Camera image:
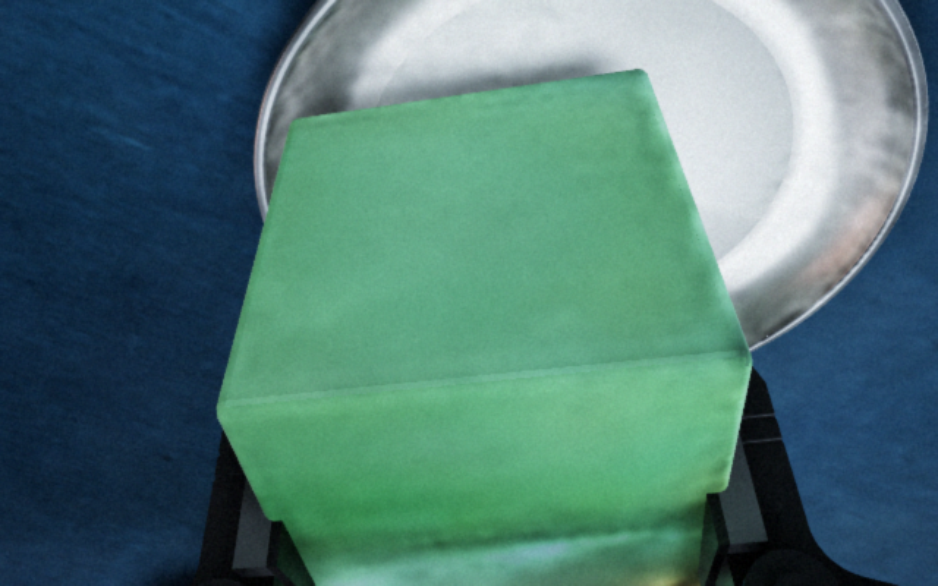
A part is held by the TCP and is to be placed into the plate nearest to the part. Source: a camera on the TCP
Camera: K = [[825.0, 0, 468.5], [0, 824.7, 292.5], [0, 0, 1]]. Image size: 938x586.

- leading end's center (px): [481, 235]
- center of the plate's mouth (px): [580, 211]
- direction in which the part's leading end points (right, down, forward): [0.01, -0.68, 0.73]
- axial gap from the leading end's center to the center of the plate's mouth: 6 mm
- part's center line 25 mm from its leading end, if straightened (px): [482, 325]
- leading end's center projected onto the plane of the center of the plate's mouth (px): [481, 215]

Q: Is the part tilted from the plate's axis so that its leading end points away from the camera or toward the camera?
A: away

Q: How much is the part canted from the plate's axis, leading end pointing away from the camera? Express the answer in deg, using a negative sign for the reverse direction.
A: 5

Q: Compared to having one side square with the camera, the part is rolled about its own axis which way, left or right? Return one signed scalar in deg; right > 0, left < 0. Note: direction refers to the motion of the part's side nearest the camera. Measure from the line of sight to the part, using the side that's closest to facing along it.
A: -5
